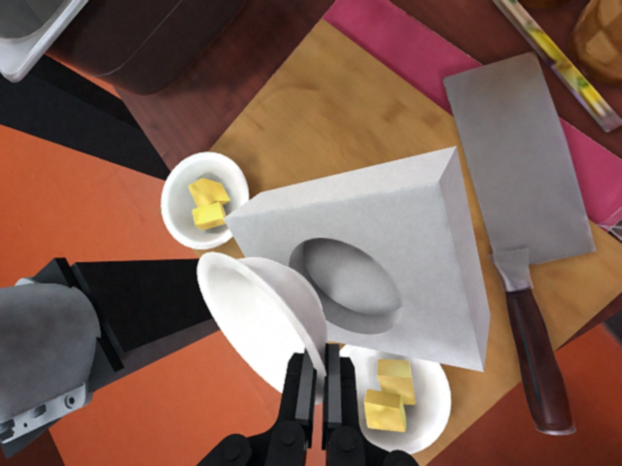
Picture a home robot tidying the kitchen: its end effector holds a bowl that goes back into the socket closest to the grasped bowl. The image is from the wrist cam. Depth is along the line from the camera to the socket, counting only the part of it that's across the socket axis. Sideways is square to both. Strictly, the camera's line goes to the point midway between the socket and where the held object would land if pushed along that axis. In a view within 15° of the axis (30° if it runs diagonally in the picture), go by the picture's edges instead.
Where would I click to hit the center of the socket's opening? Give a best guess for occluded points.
(340, 289)

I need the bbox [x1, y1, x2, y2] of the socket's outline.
[289, 238, 401, 334]

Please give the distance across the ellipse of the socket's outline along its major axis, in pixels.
127 px

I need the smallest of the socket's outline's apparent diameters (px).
77 px

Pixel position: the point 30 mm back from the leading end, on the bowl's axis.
(258, 327)

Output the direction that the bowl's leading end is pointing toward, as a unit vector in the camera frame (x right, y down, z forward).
[0.63, -0.46, 0.62]

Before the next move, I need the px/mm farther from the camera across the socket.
1.1

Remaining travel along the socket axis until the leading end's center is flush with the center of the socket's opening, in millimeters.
12.3 mm

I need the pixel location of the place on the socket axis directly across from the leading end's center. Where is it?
(330, 304)

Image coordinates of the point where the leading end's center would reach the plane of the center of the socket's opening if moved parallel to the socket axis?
(306, 281)

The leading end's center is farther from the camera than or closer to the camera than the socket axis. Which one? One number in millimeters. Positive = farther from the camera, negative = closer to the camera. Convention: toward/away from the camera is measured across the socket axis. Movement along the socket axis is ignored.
14.0

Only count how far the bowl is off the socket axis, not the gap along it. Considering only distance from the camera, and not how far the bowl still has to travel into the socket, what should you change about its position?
Move it closer to the camera

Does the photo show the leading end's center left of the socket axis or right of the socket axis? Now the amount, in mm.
Left, 19.4 mm

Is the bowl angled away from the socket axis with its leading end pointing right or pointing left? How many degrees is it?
Right, 8 degrees

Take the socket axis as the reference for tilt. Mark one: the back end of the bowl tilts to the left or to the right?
left
